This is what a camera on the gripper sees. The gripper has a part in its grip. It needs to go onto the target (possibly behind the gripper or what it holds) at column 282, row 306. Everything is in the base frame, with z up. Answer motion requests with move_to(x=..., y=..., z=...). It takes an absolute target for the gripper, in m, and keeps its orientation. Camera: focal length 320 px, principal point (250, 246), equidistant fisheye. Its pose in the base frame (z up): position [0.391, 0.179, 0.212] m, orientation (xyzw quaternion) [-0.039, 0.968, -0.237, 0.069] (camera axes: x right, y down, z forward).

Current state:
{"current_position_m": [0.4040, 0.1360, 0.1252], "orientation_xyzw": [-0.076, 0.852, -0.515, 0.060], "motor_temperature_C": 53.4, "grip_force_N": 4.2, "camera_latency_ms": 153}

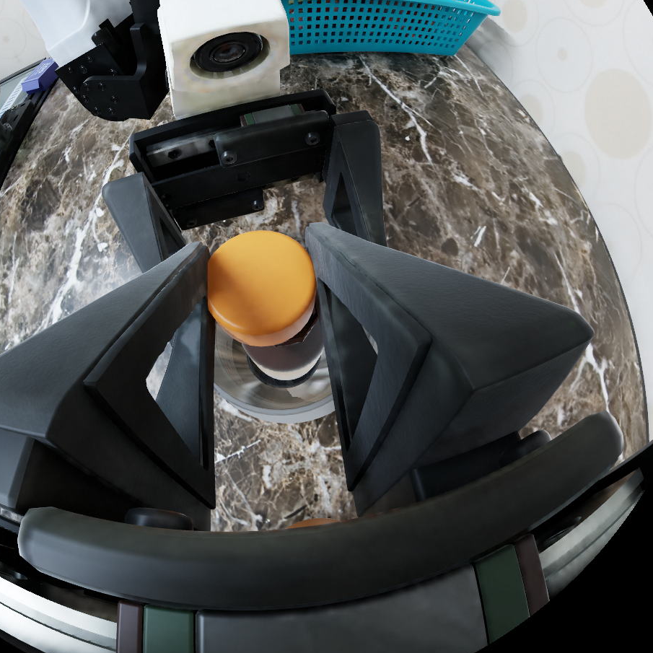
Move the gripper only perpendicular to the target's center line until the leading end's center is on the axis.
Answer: move_to(x=0.3983, y=0.1339, z=0.1252)

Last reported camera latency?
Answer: 153 ms

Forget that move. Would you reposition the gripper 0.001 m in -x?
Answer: move_to(x=0.4030, y=0.1360, z=0.1252)
